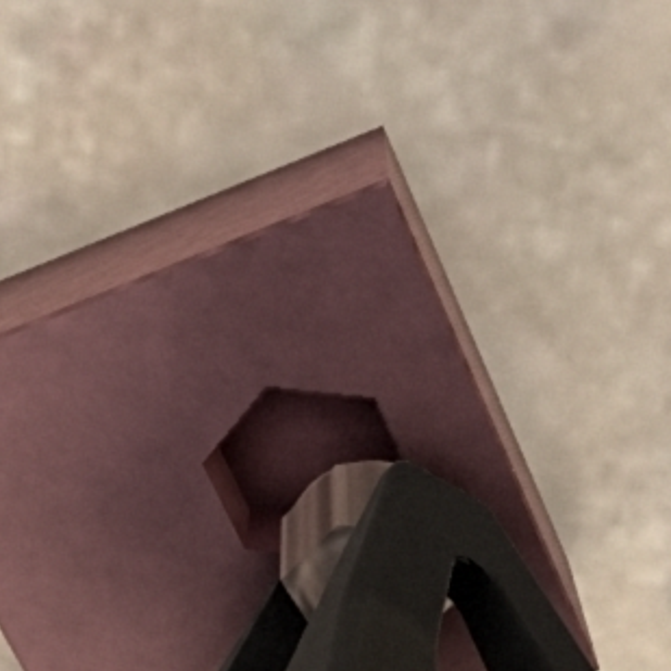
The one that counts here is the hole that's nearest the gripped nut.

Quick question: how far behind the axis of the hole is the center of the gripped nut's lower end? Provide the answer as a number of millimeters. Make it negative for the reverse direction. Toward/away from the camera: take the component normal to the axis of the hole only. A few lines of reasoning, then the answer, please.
Leading end at [369, 515], hole at [308, 474]
Gap along the axis ≈ 3.7 mm
Pushed straight in, it lands at [369, 499]
Its miss has a component of 23.8 px away from the viewer
Scale that way ≈ 7.02 px/mm
Offset = 23.8 / 7.02 = 3.4 mm
Answer: 3.4
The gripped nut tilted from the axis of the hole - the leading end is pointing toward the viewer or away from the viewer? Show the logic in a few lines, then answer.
If it were straight, the gripped nut would be seen about 31° from end-on
It's seen about 47° from end-on
Its tail end leans 47 - 31 = 16° away from the viewer, so its leading end points toward the viewer
Answer: Toward
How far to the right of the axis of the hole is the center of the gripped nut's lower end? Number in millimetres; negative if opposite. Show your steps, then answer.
Leading end at [369, 515], hole at [308, 474]
Gap along the axis ≈ 3.7 mm
Pushed straight in, it lands at [369, 499]
Its miss has a component of 61.4 px to the right
Scale that way ≈ 7.83 px/mm
Offset = 61.4 / 7.83 = 7.8 mm
Answer: 7.8
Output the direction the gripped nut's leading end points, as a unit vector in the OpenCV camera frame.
[-0.03, -0.50, 0.87]
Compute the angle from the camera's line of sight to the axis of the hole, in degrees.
30
